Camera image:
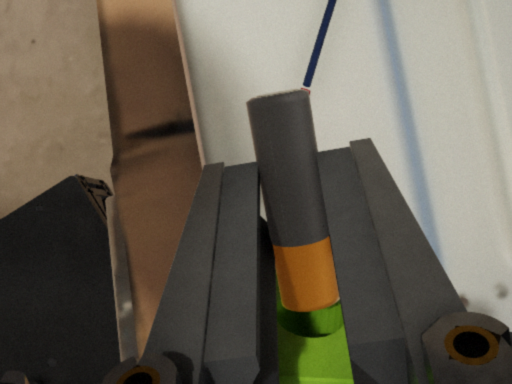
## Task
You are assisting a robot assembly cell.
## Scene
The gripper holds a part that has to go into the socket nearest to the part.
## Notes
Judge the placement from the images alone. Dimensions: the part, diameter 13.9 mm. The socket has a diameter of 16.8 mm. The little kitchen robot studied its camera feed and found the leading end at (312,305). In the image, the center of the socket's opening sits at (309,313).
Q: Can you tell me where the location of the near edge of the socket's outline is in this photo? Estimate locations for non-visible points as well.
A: (307,337)
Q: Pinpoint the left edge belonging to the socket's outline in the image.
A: (274,309)
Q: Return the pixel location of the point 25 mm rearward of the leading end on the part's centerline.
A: (295,204)
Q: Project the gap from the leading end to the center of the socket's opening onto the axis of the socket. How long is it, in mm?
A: 3 mm
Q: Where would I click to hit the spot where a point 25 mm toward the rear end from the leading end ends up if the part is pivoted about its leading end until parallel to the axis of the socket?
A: (319,214)
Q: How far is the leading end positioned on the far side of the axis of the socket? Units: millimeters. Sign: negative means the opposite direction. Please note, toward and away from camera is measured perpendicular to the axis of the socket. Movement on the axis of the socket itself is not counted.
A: 0
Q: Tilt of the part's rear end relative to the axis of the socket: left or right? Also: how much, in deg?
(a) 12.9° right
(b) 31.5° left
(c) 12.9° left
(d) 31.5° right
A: c
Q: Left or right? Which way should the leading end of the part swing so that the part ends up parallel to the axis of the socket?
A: Left
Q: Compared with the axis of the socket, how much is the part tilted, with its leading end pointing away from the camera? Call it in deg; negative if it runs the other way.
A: -14.0
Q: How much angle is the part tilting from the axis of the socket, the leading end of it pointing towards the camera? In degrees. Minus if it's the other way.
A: 14.0
